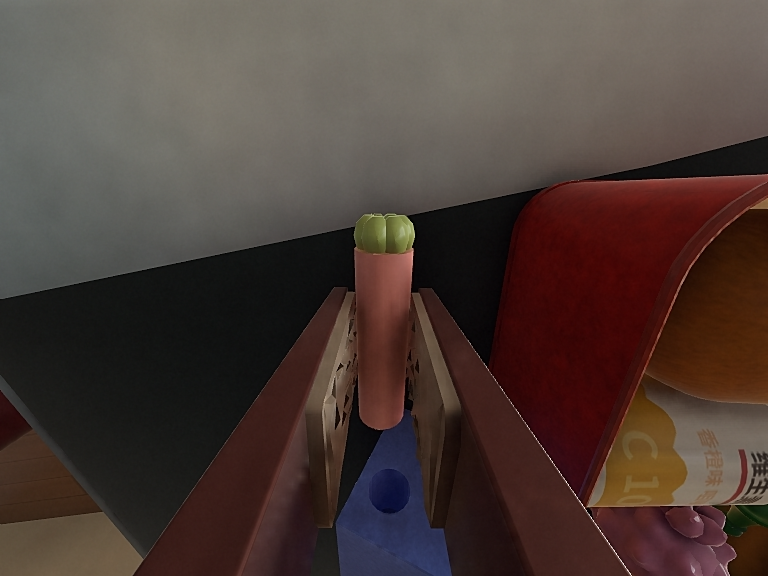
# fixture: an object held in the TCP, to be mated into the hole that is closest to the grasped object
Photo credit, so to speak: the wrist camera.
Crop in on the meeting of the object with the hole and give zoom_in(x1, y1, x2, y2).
zoom_in(170, 216, 530, 576)
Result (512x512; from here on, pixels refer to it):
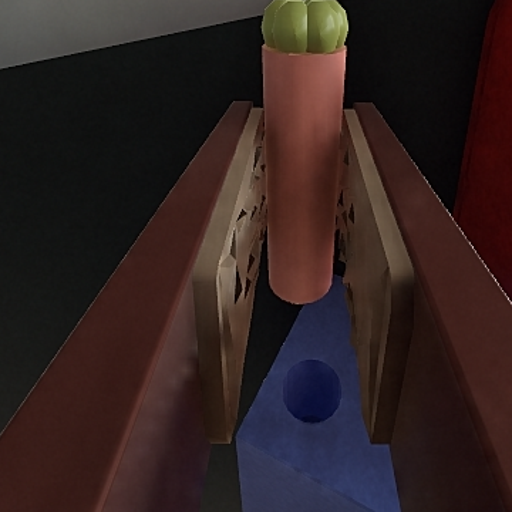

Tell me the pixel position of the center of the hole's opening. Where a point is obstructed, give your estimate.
[311, 389]

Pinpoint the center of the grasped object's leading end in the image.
[300, 283]

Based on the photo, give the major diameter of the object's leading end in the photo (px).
62 px

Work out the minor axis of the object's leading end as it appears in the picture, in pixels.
50 px

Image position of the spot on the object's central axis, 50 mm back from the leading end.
[304, 33]

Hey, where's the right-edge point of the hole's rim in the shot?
[341, 389]

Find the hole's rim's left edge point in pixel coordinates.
[281, 388]

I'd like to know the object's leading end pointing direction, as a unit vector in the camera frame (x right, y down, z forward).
[-0.02, 0.94, 0.34]

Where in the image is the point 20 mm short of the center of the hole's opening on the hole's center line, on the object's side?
[312, 326]

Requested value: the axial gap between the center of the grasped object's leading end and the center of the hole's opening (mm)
34 mm

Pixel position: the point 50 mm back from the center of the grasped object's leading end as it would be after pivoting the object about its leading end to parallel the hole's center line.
[300, 33]

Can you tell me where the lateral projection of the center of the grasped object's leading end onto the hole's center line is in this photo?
[313, 278]

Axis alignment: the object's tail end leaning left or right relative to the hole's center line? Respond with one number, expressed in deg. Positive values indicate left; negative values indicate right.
-1

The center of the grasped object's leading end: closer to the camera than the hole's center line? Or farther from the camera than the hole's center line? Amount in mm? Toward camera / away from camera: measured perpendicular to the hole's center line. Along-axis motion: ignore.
Closer, 1 mm

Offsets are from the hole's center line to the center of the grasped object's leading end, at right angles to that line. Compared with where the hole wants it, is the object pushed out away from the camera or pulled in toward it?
Pulled in
